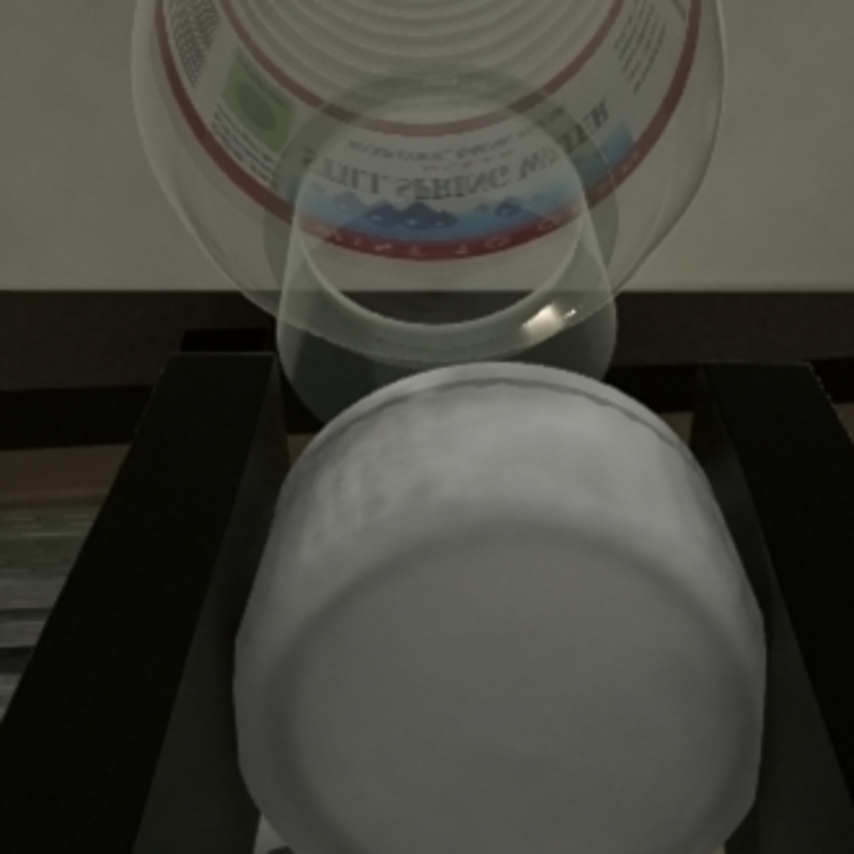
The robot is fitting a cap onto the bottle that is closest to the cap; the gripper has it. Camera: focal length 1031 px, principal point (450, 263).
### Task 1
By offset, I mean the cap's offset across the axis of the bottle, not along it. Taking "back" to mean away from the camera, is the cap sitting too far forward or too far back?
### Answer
too far back
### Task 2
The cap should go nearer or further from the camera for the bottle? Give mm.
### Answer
Nearer, 6.0 mm.
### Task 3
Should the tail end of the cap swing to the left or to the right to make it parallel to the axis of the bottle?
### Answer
Right
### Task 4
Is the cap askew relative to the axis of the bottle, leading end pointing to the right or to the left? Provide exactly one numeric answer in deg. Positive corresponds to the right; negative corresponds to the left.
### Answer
2
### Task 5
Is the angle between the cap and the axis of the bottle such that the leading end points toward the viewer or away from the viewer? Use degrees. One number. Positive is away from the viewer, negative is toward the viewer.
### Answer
17
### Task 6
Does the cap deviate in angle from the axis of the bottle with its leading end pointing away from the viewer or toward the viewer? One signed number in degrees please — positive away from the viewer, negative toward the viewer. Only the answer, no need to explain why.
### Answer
17
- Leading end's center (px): (494, 563)
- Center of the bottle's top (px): (441, 236)
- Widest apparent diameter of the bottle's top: 360 px
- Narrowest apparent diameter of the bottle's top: 300 px
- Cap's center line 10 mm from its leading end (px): (498, 672)
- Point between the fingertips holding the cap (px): (489, 494)
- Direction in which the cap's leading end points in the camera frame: [0.02, -0.31, 0.95]
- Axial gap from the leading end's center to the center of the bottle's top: 29.0 mm
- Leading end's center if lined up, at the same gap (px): (457, 500)
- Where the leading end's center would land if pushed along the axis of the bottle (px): (469, 292)
